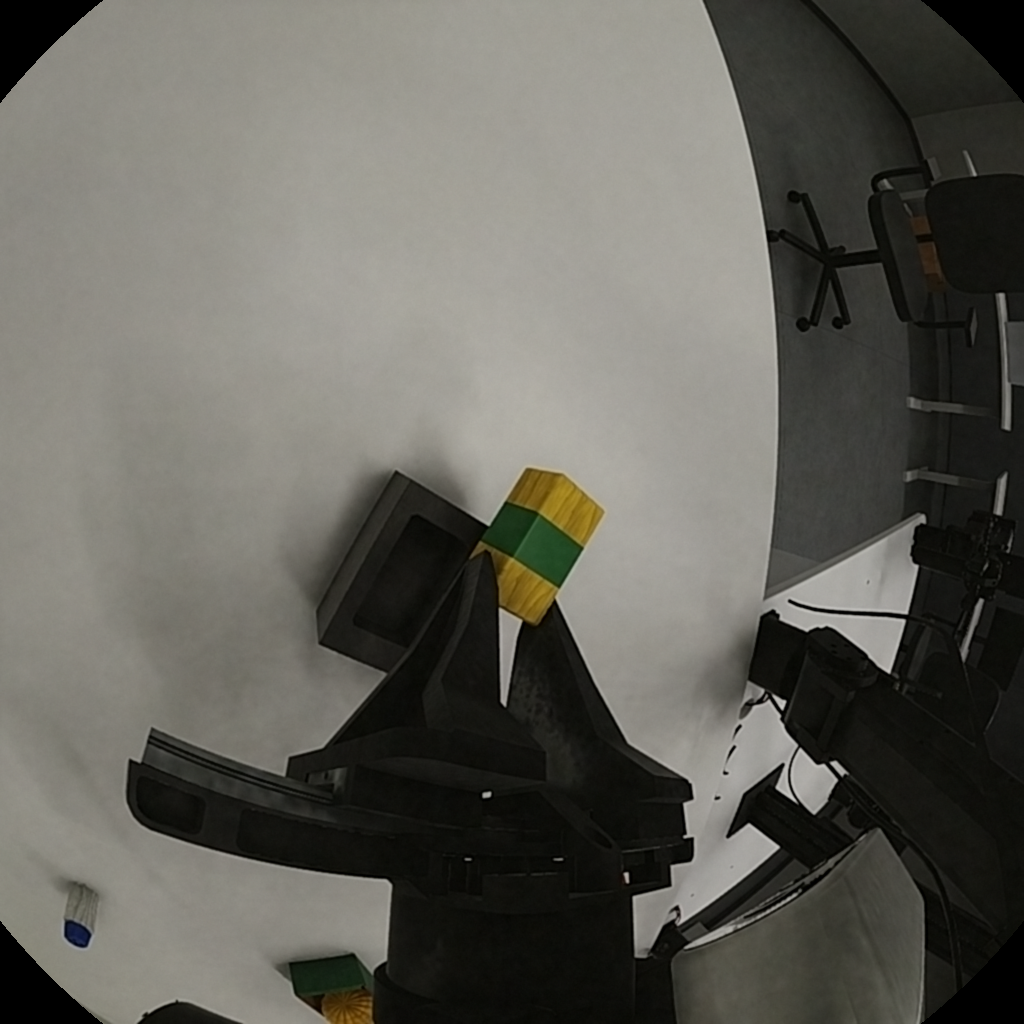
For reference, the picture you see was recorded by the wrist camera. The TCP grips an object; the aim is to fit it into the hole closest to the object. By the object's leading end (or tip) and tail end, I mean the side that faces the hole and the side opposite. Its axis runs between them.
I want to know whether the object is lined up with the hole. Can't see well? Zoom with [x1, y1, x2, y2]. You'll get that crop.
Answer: [240, 320, 670, 750]
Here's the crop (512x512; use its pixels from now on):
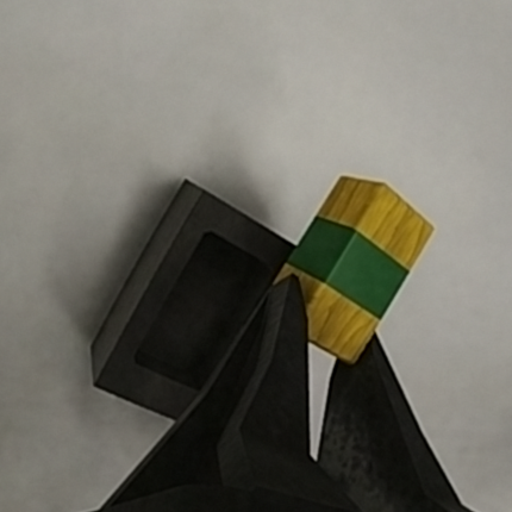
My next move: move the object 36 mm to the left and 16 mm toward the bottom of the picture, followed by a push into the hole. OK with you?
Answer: Not yet. Swing the object's tail end 5.5° to the left, pivoting on its leading end. Twist it 3.0° anticlockwise, as seen from its tail end. Then make that move, and slide it straight in.
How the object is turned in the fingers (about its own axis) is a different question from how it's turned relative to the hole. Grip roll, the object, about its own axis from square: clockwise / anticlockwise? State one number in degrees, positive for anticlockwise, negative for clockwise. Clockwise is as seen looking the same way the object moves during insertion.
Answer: -0.3
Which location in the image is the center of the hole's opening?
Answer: [203, 315]
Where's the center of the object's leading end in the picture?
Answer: [328, 258]
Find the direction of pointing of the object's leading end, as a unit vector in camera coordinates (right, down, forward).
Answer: [-0.50, -0.18, 0.85]
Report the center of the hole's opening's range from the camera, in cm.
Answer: 16.5 cm
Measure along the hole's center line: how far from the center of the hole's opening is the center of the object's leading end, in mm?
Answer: 11 mm
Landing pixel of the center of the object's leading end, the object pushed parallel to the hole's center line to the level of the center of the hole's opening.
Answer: [313, 250]
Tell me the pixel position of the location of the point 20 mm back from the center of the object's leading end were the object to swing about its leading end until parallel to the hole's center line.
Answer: [359, 276]
